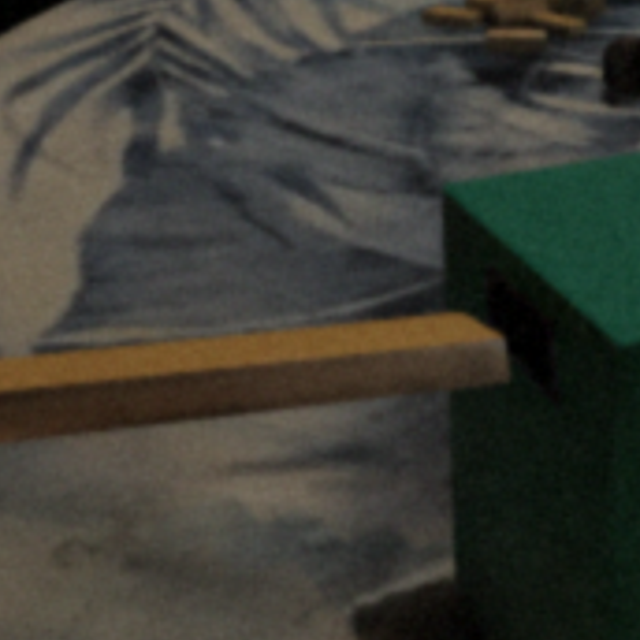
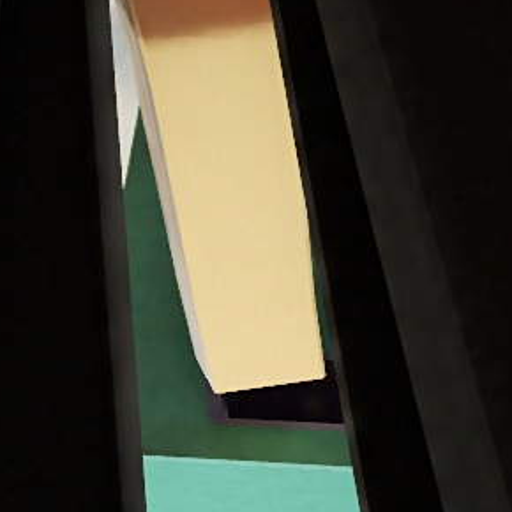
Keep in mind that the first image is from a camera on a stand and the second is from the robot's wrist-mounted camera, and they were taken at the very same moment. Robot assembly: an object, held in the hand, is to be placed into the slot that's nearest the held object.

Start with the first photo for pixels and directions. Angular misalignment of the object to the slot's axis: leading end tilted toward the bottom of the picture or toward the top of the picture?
Down

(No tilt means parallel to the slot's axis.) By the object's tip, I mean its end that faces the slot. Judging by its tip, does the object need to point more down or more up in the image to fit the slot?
up

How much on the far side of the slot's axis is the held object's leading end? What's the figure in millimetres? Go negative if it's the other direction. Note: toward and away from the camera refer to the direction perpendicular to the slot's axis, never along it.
-1.8

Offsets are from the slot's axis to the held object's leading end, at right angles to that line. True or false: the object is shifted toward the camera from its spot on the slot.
True

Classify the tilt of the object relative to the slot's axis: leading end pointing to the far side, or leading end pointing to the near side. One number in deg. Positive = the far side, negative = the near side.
2

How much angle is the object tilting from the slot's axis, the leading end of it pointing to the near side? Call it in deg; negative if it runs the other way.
-2

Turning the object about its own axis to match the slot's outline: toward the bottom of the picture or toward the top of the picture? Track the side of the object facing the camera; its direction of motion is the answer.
Down

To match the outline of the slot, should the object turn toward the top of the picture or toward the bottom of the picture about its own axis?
Down
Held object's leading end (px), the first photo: x=485, y=345
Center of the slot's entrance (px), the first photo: x=521, y=331
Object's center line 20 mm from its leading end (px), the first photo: x=272, y=369
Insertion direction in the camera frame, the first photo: [0.92, -0.22, 0.33]
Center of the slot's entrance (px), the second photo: x=284, y=389
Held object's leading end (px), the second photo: x=260, y=367
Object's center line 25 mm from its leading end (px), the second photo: x=232, y=229
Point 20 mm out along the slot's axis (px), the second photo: x=265, y=267
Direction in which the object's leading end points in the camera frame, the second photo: [0.12, 0.39, 0.91]
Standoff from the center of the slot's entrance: 4.5 mm
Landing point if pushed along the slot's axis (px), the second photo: x=264, y=392
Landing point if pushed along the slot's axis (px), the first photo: x=529, y=335
